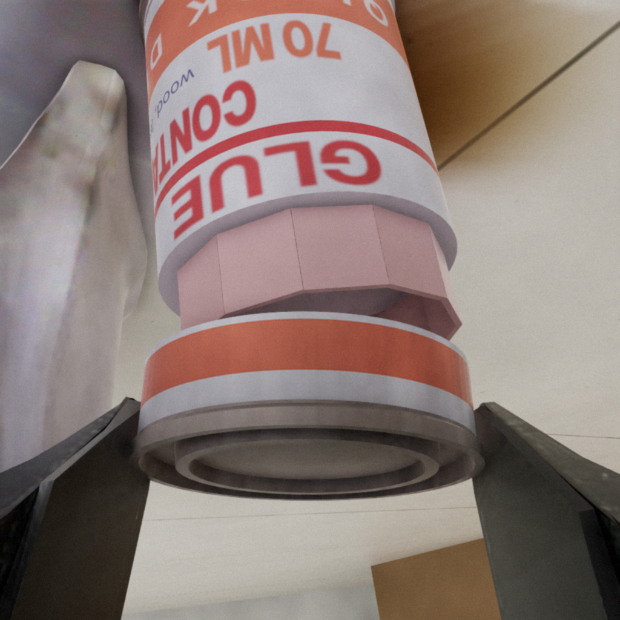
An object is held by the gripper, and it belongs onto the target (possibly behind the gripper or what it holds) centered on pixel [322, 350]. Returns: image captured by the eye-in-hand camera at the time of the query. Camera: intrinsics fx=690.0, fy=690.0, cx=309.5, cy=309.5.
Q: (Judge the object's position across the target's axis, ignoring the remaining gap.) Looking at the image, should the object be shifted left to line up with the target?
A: No
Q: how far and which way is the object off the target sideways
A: 4 mm left
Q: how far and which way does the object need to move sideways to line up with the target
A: 4 mm right
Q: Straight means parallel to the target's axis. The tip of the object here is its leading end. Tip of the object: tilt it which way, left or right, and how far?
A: 8° to the left
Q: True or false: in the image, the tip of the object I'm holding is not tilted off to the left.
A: True
